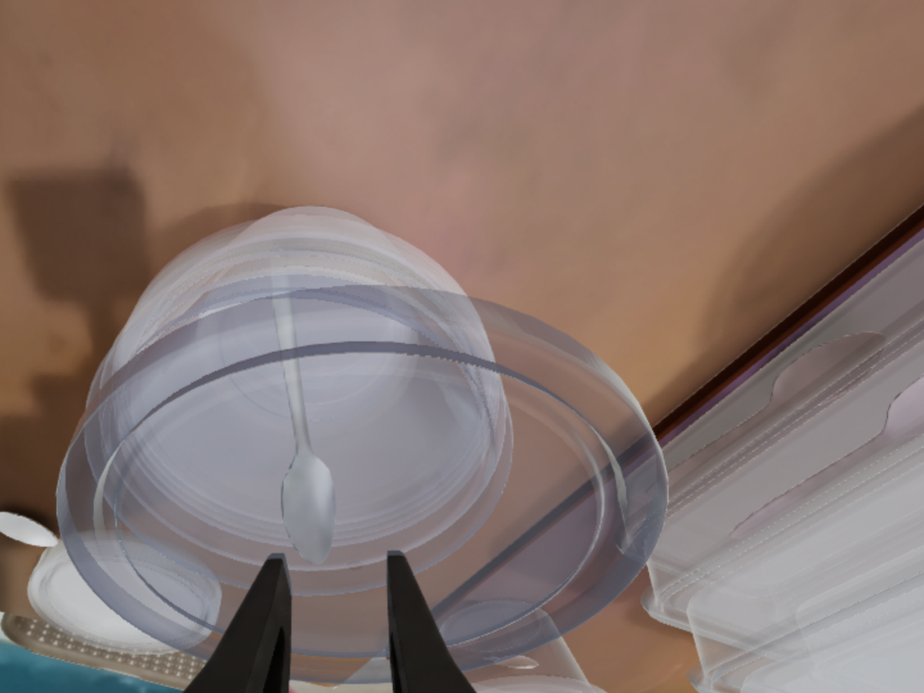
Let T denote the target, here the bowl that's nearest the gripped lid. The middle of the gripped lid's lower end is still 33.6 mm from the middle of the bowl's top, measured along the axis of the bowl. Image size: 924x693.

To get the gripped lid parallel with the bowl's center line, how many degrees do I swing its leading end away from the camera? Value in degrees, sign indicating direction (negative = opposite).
2.6

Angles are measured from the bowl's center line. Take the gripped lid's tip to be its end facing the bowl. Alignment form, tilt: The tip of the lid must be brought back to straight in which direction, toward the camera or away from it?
The tip must be brought back 2.6° away from the camera.

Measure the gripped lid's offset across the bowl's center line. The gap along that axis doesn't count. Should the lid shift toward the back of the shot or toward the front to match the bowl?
Toward the back

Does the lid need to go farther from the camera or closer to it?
Farther from the camera, by 15.4 mm.

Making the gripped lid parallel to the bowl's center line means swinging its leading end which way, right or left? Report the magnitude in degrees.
0.3 degrees right

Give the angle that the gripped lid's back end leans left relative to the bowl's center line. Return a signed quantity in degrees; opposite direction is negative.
-0.3

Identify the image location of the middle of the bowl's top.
[298, 481]

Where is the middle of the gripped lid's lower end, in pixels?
[354, 542]

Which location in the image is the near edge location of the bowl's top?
[294, 279]

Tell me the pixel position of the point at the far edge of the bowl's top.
[301, 597]

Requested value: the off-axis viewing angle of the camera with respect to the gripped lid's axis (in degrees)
54.0

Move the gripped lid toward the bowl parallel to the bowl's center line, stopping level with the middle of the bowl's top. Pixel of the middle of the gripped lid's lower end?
[351, 441]

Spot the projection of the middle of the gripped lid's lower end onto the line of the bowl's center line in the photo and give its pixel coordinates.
[291, 581]
